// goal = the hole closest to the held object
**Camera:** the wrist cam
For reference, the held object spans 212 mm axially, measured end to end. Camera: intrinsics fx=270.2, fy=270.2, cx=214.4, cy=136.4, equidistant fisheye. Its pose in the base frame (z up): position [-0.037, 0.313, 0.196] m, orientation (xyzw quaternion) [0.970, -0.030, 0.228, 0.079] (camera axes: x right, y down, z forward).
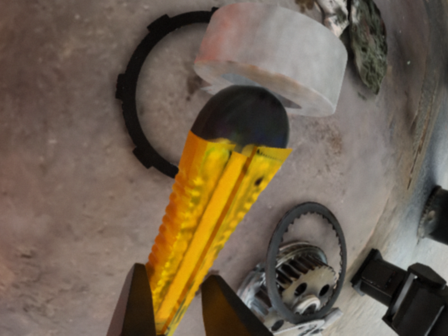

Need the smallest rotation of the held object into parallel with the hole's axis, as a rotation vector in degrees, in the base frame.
[-4, 2, 4]
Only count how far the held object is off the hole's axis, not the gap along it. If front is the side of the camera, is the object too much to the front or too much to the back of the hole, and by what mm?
Too much to the front, 24.5 mm.
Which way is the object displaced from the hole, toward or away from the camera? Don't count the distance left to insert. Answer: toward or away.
toward
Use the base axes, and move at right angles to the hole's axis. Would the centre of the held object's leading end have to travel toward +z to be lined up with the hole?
No
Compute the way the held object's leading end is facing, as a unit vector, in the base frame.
[0.44, 0.90, 0.07]
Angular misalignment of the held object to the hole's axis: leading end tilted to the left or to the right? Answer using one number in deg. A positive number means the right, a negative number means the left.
6
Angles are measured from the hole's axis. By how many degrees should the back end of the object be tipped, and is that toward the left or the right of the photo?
6°, toward the right.
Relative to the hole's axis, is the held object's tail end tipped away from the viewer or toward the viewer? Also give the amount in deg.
Away, 1 deg
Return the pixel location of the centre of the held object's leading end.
(266, 90)
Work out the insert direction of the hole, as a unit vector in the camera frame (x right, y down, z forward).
[0.32, -0.95, 0.01]
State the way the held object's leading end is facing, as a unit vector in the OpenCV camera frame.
[0.41, -0.91, -0.02]
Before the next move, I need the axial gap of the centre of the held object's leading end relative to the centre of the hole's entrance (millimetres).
4.5 mm
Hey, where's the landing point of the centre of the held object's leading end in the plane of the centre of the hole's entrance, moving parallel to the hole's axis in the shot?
(269, 79)
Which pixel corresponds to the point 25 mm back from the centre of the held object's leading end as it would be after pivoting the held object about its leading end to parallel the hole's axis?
(245, 154)
